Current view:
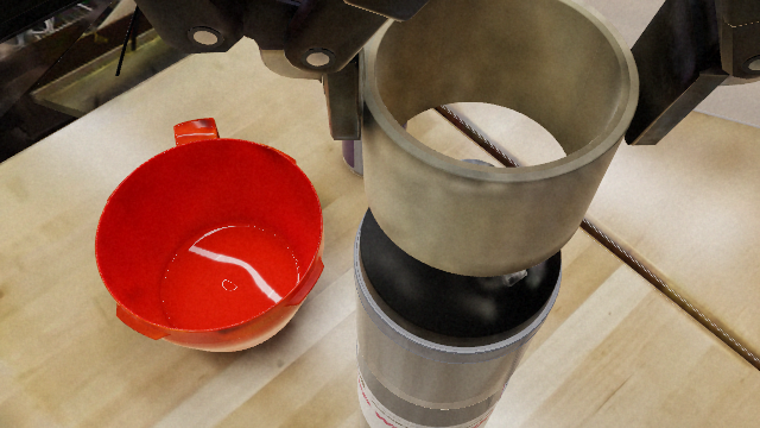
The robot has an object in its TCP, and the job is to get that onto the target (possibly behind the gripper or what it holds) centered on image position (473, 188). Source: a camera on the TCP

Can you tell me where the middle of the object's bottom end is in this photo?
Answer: (475,177)
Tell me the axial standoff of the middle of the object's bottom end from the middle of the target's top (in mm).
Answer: 4.8
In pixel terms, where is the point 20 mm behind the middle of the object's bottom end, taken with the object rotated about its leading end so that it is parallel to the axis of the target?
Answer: (485,133)
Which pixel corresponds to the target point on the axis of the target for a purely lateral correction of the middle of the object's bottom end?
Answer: (475,179)
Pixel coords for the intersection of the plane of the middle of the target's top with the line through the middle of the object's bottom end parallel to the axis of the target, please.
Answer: (472,186)
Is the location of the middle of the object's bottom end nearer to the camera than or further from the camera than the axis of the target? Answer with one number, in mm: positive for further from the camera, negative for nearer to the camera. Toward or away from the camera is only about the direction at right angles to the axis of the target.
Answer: 0.5
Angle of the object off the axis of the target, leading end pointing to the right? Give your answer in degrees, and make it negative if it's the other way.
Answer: 2
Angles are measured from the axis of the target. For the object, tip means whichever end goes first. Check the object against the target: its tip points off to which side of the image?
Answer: Right
